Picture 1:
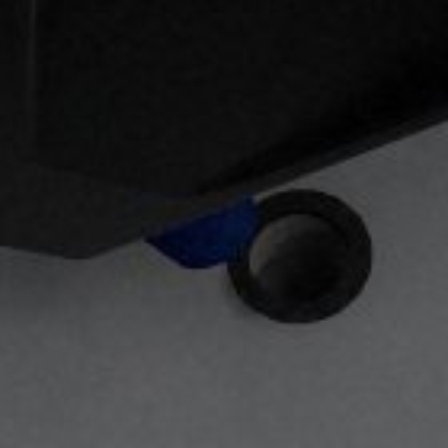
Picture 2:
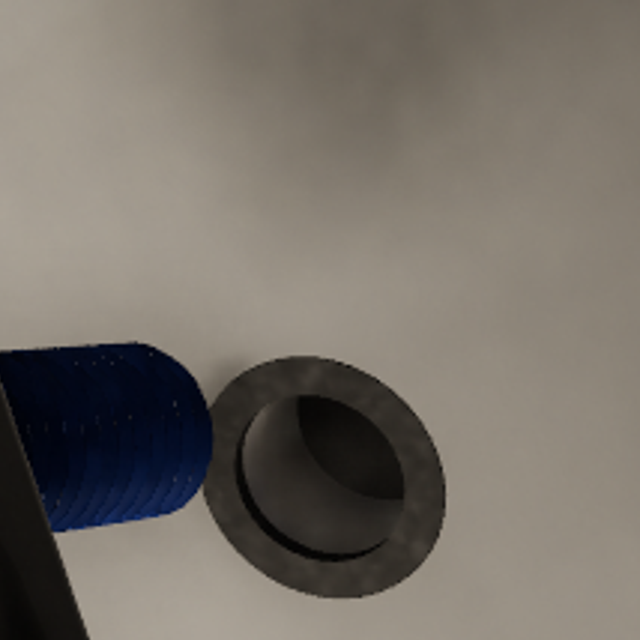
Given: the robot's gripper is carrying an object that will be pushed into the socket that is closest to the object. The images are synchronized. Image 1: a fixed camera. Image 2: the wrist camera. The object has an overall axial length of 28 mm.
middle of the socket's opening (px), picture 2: [318, 478]
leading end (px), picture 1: [207, 221]
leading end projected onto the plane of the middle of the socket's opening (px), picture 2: [240, 348]
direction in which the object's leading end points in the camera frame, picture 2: [0.68, 0.02, 0.74]
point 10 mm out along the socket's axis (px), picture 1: [299, 209]
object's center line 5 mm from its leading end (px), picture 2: [76, 437]

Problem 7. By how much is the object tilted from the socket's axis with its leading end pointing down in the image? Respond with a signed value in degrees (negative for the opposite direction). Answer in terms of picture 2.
13

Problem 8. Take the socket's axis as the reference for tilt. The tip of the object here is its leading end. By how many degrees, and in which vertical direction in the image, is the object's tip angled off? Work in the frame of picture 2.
13° down
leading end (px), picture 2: [137, 430]
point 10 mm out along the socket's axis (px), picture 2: [244, 550]

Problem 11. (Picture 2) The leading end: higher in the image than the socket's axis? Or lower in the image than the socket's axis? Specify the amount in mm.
higher, 6 mm

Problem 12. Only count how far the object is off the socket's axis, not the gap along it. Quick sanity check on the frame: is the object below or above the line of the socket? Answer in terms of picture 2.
Above
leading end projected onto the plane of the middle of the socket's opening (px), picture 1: [216, 279]

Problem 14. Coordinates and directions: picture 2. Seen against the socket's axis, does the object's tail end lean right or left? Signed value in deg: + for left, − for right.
11

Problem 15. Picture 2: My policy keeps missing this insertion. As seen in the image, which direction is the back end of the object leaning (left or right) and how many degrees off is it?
Left, 11 degrees
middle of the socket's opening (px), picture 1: [298, 255]
